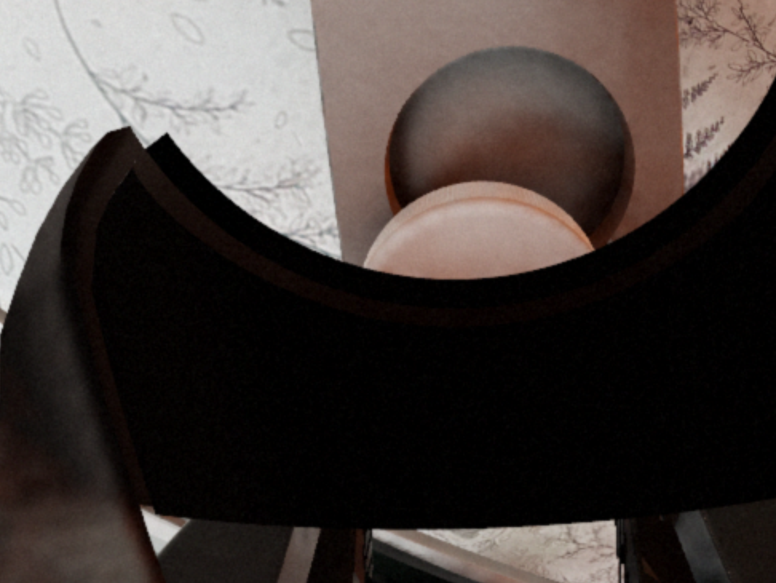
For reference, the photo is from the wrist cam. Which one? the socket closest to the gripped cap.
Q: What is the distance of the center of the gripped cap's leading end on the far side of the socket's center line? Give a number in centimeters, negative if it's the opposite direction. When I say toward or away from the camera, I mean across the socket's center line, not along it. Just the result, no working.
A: 1.8
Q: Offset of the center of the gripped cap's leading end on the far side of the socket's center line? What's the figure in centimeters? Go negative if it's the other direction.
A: 1.8
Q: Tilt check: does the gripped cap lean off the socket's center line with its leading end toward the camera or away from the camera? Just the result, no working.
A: Away
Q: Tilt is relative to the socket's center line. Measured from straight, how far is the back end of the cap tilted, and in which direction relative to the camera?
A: 8°, toward the camera
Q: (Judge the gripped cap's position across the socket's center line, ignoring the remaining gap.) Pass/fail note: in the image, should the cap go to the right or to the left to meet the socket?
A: To the right
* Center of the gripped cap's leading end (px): (481, 302)
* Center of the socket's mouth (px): (511, 172)
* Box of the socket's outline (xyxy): [385, 46, 635, 288]
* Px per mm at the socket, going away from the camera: 5.8
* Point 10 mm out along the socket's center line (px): (515, 189)
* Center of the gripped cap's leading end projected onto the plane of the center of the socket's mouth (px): (480, 278)
